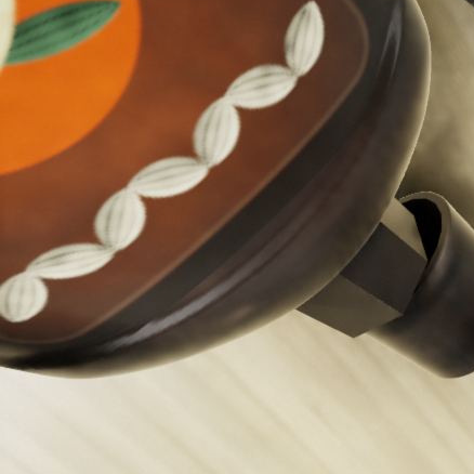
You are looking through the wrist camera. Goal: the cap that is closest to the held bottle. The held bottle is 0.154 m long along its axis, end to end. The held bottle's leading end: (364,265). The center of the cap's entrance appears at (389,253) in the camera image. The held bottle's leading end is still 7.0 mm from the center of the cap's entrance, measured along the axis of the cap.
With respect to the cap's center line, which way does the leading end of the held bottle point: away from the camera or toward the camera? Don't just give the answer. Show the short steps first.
If it were straight, the held bottle would be seen about 61° from end-on
It's seen about 37° from end-on
Its rear end leans 61 - 37 = 24° toward the camera, so its leading end points away from the camera
So: Away

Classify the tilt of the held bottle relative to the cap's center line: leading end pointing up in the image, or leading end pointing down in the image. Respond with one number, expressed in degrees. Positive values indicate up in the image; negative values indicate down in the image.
+1

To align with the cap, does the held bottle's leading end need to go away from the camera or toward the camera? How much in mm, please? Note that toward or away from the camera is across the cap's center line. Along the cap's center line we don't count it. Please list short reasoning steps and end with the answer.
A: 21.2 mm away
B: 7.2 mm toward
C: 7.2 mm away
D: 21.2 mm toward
Leading end at (364,265), cap at (389,253)
Gap along the axis ≈ 7.0 mm
Pushed straight in, it lands at (389,285)
Its miss has a component of 19.2 px toward the camera
Scale that way ≈ 2.66 px/mm
Offset = 19.2 / 2.66 = 7.2 mm
So: C

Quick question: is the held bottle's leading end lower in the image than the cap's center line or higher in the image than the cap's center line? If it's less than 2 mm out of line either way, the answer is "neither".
Lower
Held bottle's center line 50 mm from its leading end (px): (165,128)
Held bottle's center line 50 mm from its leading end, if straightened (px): (137,88)
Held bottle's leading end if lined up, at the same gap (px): (366,234)
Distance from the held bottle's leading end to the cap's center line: 8.7 mm
